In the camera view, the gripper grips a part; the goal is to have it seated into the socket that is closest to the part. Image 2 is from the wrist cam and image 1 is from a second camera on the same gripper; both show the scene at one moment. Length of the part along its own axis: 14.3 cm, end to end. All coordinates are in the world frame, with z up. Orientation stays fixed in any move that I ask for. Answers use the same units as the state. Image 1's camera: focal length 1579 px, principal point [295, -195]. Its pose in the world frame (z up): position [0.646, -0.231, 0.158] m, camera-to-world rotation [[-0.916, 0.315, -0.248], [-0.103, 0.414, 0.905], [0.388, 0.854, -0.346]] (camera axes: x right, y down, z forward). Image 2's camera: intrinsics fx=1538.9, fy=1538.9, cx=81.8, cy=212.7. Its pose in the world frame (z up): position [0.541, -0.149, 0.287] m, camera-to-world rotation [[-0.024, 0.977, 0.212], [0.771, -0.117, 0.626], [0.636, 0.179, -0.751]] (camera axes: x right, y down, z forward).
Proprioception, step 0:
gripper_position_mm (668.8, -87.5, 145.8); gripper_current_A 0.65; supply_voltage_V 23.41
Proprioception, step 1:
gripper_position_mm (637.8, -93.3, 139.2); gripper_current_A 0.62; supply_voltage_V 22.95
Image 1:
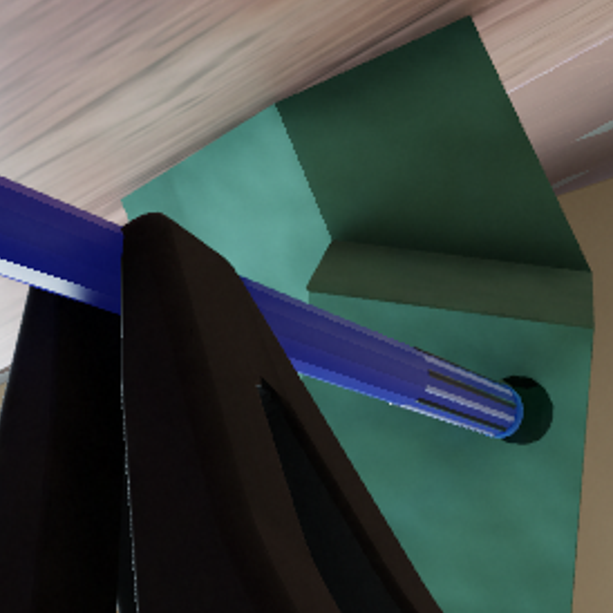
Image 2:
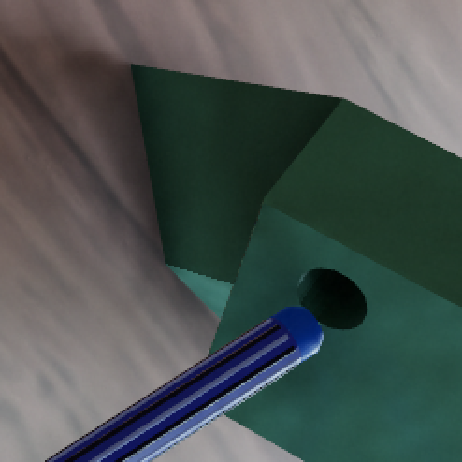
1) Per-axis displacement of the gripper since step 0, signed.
(-31.0, -5.8, -6.6)
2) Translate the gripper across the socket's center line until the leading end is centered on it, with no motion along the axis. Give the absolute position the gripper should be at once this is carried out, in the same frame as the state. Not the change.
(636.3, -93.5, 140.9)
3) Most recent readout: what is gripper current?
0.62 A
